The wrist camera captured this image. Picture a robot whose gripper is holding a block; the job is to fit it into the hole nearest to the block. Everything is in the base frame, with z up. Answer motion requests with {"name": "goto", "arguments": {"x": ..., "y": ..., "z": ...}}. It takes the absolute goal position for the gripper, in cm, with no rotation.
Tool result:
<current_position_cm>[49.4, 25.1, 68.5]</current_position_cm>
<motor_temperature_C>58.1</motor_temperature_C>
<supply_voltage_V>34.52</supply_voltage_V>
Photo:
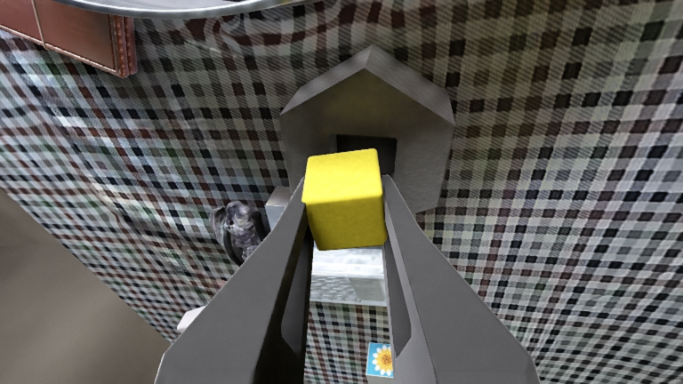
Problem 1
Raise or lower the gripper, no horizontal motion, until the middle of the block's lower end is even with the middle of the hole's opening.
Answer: {"name": "goto", "arguments": {"x": 49.4, "y": 25.1, "z": 66.7}}
